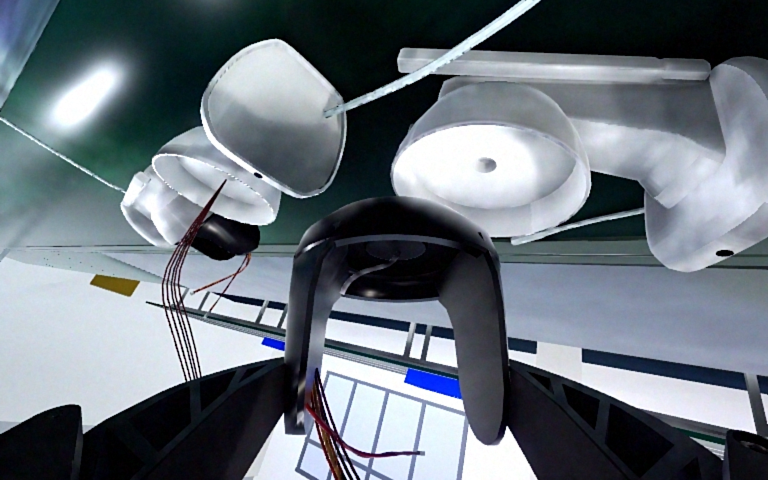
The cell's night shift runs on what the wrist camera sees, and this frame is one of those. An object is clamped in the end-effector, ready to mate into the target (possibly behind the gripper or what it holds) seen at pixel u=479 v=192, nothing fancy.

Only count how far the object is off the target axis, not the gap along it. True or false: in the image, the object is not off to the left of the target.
False

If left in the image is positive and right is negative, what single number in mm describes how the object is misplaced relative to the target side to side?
+34.1 mm

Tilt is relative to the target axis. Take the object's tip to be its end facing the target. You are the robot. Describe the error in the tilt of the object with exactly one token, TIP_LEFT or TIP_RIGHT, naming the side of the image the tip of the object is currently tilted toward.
TIP_LEFT

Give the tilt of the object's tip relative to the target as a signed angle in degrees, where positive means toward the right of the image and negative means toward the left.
-14°
